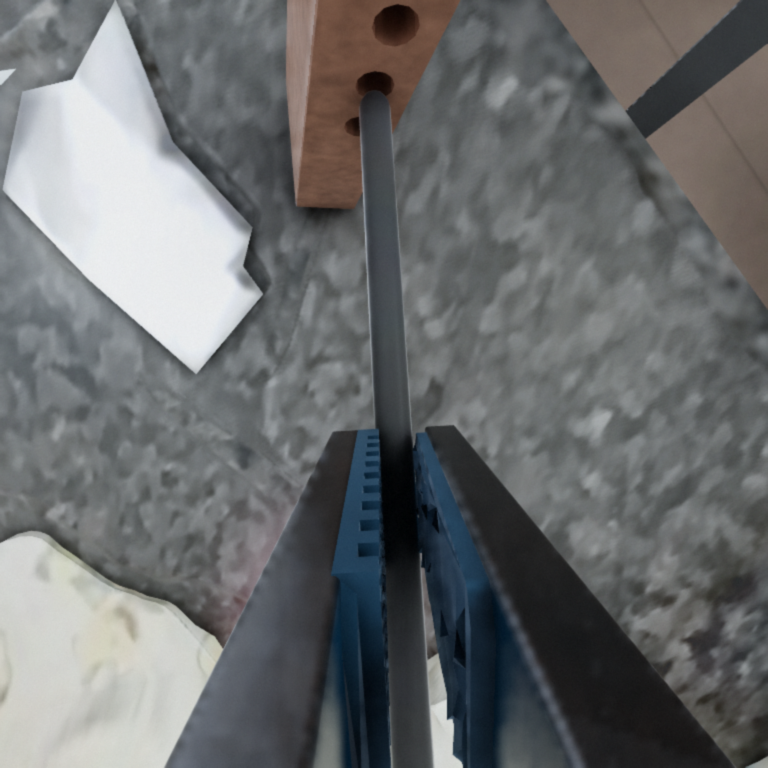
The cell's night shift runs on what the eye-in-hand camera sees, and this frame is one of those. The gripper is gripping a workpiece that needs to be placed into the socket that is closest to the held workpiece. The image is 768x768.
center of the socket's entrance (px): [374, 86]
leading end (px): [374, 101]
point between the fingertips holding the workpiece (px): [396, 486]
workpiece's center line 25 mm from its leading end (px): [379, 194]
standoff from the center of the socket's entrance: 0.0016 m
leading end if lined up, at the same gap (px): [375, 93]
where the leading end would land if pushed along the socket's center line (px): [373, 94]
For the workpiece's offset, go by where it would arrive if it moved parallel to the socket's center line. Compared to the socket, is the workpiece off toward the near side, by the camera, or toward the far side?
Toward the far side, 2.9 mm.
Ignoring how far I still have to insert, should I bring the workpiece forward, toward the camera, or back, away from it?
I should bring it forward.
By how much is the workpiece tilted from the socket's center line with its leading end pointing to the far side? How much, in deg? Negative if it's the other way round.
16
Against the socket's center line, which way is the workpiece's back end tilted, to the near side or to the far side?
near side
